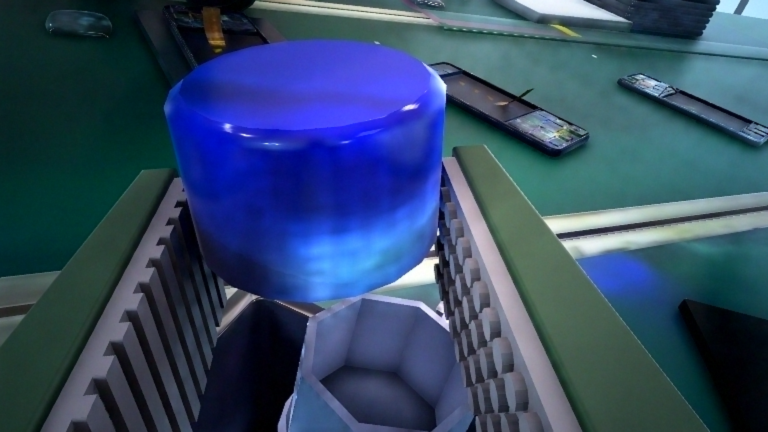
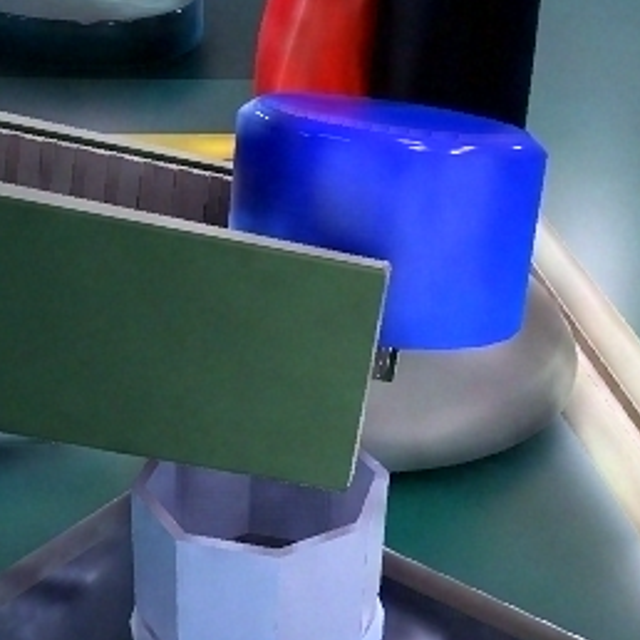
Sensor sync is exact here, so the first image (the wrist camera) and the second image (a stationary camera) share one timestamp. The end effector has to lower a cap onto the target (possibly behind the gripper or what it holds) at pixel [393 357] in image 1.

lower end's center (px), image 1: (320, 220)
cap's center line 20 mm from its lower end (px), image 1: (308, 89)
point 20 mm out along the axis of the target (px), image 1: (427, 257)
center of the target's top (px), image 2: (262, 479)
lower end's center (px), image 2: (374, 305)
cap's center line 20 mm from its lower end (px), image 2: (394, 131)
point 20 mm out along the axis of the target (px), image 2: (266, 324)
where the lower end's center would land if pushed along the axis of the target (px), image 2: (365, 425)
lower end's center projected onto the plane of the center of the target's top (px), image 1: (304, 302)
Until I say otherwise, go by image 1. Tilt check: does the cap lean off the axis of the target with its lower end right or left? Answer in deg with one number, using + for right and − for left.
13
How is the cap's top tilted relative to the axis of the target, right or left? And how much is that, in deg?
left, 13°
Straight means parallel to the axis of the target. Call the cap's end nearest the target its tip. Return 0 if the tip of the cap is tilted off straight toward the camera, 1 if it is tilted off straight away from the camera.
1
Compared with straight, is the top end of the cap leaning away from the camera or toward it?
Toward
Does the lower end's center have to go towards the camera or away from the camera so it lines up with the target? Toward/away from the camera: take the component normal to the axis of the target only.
towards
